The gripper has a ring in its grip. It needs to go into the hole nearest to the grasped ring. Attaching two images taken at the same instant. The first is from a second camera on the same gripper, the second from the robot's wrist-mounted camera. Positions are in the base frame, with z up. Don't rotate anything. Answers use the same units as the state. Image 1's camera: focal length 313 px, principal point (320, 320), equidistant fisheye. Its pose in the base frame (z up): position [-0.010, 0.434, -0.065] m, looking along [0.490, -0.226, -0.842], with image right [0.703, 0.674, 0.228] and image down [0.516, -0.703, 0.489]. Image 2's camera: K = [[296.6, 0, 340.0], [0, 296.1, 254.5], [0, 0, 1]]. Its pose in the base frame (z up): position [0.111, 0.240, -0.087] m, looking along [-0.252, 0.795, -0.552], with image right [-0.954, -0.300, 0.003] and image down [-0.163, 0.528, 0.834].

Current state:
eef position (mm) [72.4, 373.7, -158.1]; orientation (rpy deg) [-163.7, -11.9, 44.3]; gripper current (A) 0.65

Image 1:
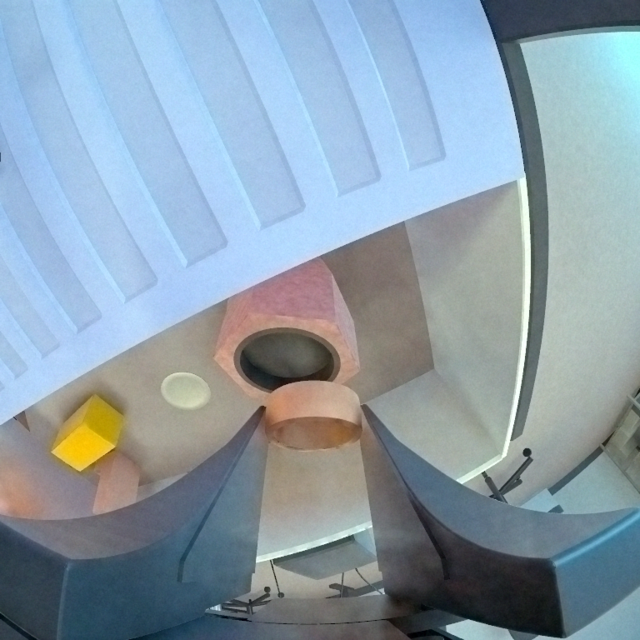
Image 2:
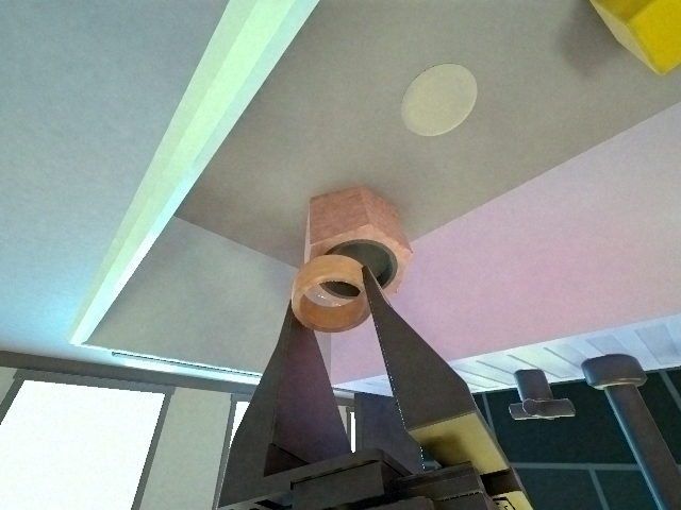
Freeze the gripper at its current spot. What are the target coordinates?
[72.4, 373.7, -158.1]
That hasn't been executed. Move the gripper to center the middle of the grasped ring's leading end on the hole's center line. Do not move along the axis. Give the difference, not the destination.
[-15.8, -0.5, -0.2]
